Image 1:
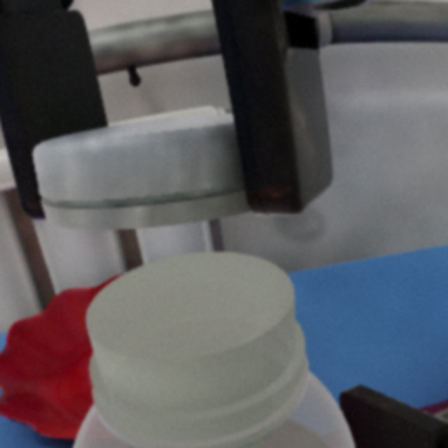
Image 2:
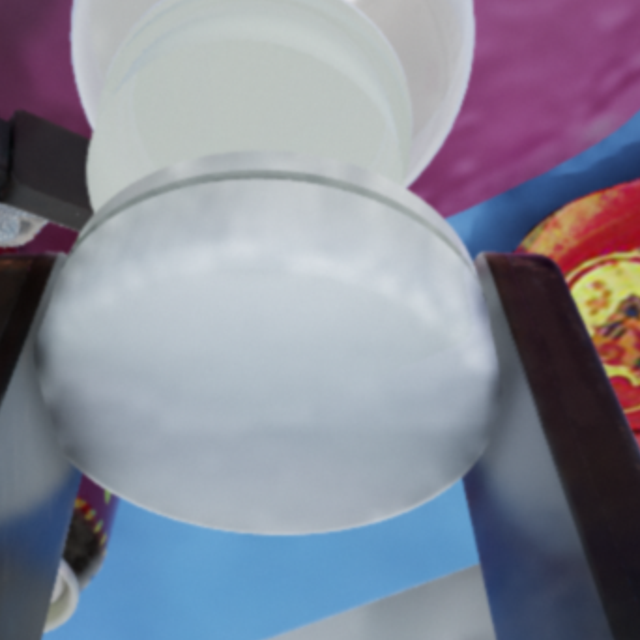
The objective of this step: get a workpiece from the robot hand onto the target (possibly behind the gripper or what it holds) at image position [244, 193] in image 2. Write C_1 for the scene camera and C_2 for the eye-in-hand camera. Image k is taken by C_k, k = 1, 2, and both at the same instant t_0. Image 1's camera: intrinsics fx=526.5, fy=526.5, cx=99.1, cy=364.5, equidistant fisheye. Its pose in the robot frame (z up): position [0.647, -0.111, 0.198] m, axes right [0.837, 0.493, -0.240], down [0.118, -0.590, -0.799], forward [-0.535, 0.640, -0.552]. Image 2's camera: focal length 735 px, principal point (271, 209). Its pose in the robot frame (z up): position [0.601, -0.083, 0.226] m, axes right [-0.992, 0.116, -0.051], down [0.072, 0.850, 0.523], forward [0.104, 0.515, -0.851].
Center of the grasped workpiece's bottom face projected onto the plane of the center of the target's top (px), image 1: (182, 281)
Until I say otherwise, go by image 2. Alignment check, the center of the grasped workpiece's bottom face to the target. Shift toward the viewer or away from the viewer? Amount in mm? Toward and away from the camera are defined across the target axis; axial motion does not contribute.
Toward, 4.2 mm
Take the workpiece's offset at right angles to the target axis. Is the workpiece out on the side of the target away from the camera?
Yes
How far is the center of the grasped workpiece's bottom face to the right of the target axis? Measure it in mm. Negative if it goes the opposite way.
4.2
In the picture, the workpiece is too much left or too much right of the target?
Too much right
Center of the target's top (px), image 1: (188, 296)
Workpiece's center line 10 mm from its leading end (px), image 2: (264, 407)
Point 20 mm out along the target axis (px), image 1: (165, 181)
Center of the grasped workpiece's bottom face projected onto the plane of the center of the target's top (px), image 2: (277, 229)
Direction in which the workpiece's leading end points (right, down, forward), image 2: [0.05, -0.63, 0.78]
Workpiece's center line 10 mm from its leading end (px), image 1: (157, 136)
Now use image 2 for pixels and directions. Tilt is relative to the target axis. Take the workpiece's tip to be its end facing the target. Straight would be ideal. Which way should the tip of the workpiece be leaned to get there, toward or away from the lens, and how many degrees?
Away from the lens, 7°
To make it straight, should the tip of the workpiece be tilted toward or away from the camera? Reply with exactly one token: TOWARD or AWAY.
AWAY
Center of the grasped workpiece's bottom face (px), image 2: (270, 319)
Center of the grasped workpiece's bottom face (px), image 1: (165, 196)
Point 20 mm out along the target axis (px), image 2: (225, 308)
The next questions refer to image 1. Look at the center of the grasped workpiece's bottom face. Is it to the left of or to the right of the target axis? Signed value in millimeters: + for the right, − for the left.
-0.5
